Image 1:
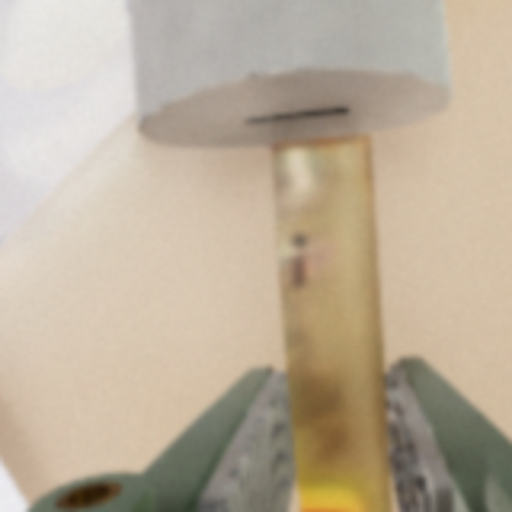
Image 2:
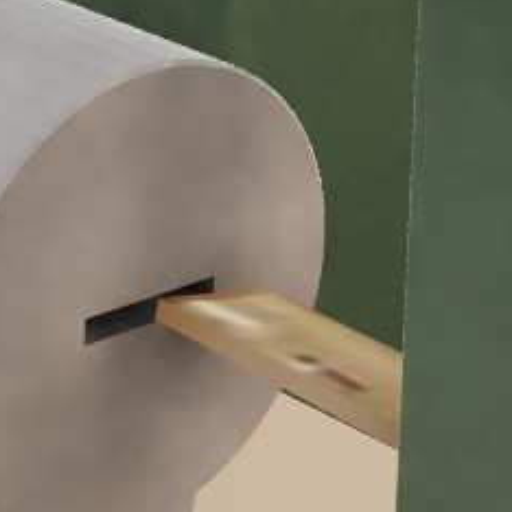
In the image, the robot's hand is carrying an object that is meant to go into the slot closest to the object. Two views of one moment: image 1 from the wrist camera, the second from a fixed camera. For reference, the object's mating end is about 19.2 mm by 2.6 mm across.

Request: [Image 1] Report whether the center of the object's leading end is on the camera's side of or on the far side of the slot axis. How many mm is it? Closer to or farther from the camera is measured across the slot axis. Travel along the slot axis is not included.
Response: Camera's side, 2.0 mm

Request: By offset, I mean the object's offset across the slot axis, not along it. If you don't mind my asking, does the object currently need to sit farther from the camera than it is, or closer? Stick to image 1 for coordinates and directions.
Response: farther

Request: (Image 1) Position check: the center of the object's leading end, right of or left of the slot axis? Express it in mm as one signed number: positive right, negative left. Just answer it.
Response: +4.2

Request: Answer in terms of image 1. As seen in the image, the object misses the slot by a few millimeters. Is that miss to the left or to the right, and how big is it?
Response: To the right, 4.2 mm

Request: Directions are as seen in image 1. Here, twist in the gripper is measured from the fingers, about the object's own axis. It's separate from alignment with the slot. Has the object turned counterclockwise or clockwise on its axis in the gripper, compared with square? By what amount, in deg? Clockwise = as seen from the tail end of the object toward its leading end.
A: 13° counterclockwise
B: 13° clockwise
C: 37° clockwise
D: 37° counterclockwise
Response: B

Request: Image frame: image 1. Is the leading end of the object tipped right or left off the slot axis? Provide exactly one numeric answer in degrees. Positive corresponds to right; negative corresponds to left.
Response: +1

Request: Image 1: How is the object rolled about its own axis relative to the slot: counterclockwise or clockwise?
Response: Clockwise

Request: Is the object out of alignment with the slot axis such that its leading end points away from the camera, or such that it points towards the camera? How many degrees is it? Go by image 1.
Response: 0°
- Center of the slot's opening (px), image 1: (295, 115)
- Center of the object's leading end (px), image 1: (320, 136)
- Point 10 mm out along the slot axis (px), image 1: (300, 162)
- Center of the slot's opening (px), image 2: (150, 310)
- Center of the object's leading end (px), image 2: (210, 301)
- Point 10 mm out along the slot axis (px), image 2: (210, 339)
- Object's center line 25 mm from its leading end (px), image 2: (366, 380)
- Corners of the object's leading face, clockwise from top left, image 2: (153, 295), (269, 288), (264, 308), (148, 316)
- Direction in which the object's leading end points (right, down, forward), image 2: [-0.74, -0.35, 0.57]
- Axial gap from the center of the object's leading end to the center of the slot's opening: 5.4 mm
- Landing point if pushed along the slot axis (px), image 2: (178, 286)
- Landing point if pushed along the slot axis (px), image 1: (317, 110)

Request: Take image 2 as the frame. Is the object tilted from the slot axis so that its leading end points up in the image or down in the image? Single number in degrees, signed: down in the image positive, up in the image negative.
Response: -1

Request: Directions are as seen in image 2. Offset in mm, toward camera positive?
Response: -2.6 mm

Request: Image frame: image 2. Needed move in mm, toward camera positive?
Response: 2.6 mm
